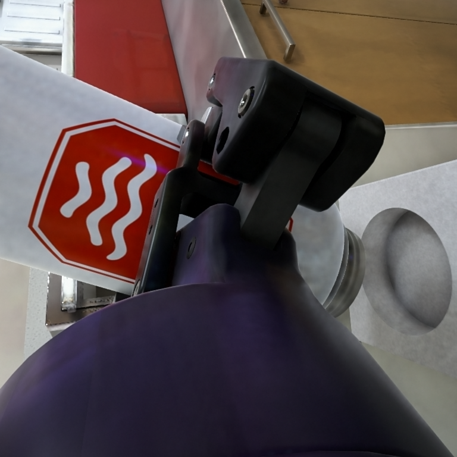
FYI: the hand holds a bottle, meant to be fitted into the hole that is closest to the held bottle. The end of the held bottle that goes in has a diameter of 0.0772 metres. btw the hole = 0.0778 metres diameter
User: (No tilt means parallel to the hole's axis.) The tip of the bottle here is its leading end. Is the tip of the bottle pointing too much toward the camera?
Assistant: No
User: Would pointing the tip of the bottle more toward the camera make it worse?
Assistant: No
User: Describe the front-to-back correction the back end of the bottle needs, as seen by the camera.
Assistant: Leaning away from the camera
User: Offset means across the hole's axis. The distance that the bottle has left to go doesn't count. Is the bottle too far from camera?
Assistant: Yes
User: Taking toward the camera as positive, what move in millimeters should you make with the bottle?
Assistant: 9.6 mm
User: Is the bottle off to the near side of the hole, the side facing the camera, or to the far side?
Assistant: far
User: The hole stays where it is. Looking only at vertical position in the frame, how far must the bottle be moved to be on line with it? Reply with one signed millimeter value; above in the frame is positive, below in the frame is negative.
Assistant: -2.7 mm
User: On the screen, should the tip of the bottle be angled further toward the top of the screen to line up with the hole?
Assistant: Yes
